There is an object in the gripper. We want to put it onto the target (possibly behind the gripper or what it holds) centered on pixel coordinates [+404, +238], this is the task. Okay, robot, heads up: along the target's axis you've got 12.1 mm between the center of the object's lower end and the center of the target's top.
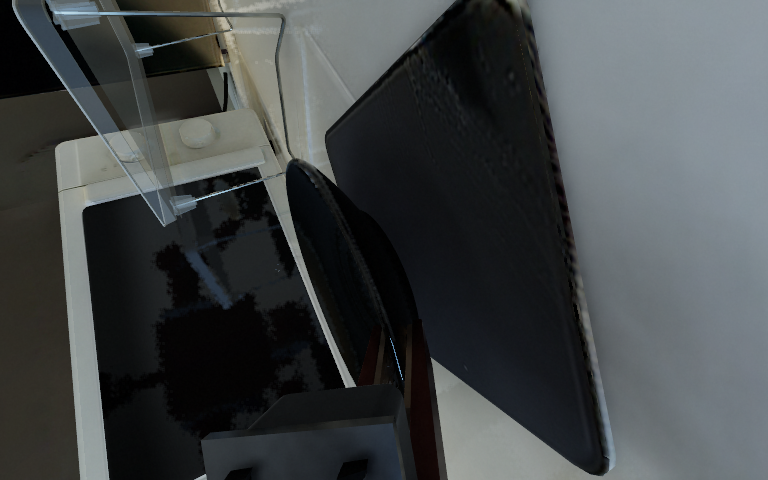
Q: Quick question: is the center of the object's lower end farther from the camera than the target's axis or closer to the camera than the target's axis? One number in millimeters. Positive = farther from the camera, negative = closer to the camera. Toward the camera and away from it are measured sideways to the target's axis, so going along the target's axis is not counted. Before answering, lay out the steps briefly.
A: Leading end at (380, 280), target at (404, 238)
Gap along the axis ≈ 12.1 mm
Pushed straight on, it lands at (398, 272)
Its miss has a component of 17.7 px farther from the camera
Scale that way ≈ 0.66 px/mm
Offset = 17.7 / 0.66 = 26.8 mm
Answer: 26.8

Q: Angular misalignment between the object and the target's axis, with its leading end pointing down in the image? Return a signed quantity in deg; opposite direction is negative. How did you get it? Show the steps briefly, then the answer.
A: Leading end at (380, 280)
20 mm back along its center line: (348, 293)
If it were straight, that would be at (347, 293)
The difference has a component of 0.6 px down in the image
At about 1.82 px/mm, that's 0.6 / 1.82 = 0.3 mm
Its tail end leans asin(0.3 / 20) = 1° that way, so its leading end points up in the image
Answer: -1

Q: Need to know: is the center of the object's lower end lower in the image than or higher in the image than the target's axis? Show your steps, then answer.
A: Leading end at (380, 280), target at (404, 238)
Gap along the axis ≈ 12.1 mm
Pushed straight on, it lands at (398, 272)
Its miss has a component of 30.5 px down in the image
Scale that way ≈ 1.83 px/mm
Offset = 30.5 / 1.83 = 16.7 mm
Answer: Lower
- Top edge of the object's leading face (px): (353, 211)
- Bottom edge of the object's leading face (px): (407, 350)
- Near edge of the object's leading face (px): (406, 274)
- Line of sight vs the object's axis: 73°
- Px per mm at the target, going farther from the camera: 0.8
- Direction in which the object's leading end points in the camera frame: [0.88, -0.33, 0.34]
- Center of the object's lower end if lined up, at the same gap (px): (383, 245)
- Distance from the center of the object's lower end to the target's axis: 31.5 mm
